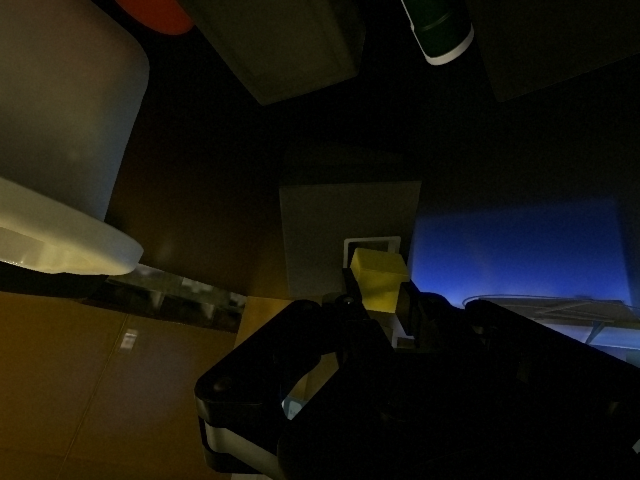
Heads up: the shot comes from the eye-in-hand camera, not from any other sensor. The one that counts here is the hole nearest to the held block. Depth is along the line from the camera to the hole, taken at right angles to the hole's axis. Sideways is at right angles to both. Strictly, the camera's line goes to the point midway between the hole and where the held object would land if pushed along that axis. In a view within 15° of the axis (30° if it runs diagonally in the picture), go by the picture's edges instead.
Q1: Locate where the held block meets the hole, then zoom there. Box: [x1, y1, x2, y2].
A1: [330, 210, 430, 310]
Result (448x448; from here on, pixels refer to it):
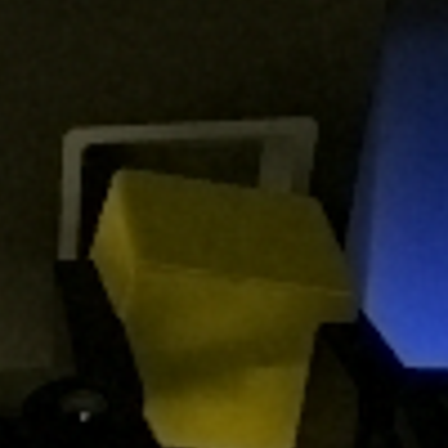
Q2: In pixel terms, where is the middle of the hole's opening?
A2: (182,225)
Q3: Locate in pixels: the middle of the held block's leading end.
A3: (189,262)
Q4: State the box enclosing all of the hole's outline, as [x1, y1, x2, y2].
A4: [74, 133, 298, 311]
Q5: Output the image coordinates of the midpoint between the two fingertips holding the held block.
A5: (184,331)
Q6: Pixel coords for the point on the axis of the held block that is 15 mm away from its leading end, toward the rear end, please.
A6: (209,334)
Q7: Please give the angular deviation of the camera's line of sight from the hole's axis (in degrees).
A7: 38
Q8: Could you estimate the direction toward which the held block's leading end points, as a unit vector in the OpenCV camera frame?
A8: [-0.01, -0.51, 0.86]
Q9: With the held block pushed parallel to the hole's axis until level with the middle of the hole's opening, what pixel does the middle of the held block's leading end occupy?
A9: (182,242)
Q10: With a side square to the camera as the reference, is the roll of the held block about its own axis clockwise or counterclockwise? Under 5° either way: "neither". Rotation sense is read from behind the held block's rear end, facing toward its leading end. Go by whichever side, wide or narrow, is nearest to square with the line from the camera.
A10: clockwise
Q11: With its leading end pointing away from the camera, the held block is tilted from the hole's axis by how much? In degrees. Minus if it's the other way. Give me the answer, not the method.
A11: 2
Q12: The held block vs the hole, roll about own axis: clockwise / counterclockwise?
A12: clockwise
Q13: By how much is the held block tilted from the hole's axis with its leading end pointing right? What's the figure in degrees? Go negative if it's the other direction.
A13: 3
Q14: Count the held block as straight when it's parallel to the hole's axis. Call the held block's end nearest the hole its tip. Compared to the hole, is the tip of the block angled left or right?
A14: Right.
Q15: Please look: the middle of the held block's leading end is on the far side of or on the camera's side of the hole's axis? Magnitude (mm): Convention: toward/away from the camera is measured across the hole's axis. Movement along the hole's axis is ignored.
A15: 2.8 mm to the far side
